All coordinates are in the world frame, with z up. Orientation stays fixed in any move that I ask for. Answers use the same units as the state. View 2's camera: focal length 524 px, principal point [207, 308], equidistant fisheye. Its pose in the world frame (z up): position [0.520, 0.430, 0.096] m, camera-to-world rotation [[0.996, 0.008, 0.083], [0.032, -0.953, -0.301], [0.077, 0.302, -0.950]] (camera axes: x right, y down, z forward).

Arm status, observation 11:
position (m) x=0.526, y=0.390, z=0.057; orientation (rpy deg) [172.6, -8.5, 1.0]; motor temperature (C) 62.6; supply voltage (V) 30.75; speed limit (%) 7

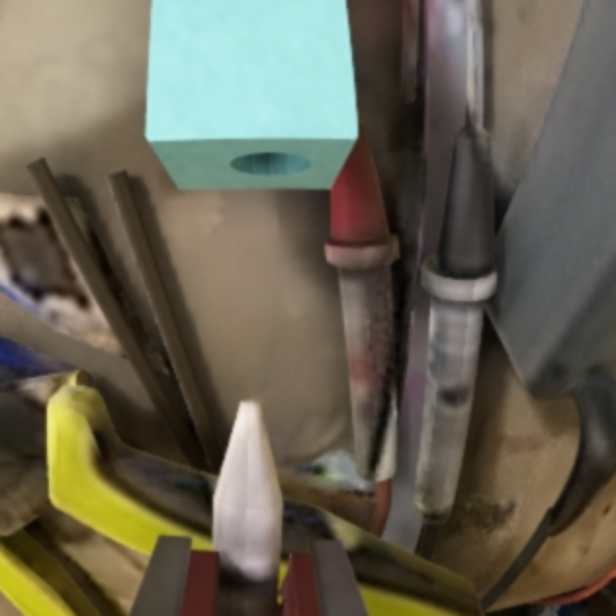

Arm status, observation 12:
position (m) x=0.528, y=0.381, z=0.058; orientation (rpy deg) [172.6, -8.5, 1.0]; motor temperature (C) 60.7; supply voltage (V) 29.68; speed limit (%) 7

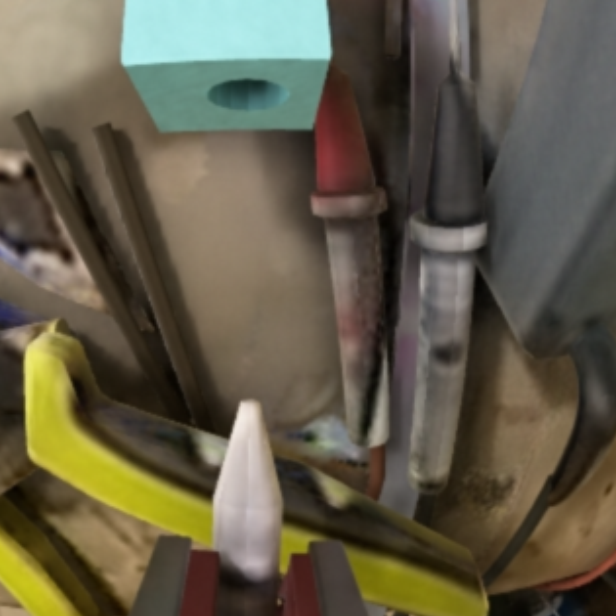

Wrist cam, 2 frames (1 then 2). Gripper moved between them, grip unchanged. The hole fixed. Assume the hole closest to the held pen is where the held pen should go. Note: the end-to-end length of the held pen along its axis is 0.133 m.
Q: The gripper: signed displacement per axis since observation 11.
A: x=0.002, y=-0.009, z=0.001

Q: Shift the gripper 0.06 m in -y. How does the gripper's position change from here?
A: x=0.000, y=-0.060, z=0.000
